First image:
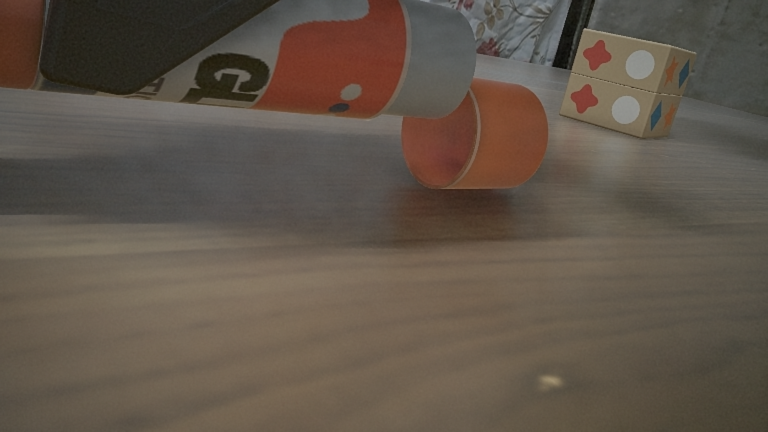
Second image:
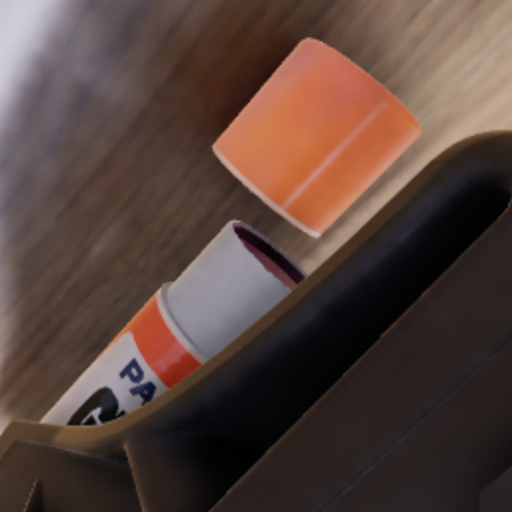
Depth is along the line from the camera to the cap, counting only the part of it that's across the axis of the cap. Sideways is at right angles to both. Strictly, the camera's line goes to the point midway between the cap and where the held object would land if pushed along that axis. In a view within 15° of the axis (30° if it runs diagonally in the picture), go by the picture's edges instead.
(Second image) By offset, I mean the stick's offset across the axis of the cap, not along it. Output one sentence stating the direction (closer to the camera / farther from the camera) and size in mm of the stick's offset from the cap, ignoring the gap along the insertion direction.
The stick is 10.9 mm closer to the camera.

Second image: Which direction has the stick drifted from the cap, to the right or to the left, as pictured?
It has drifted to the right.
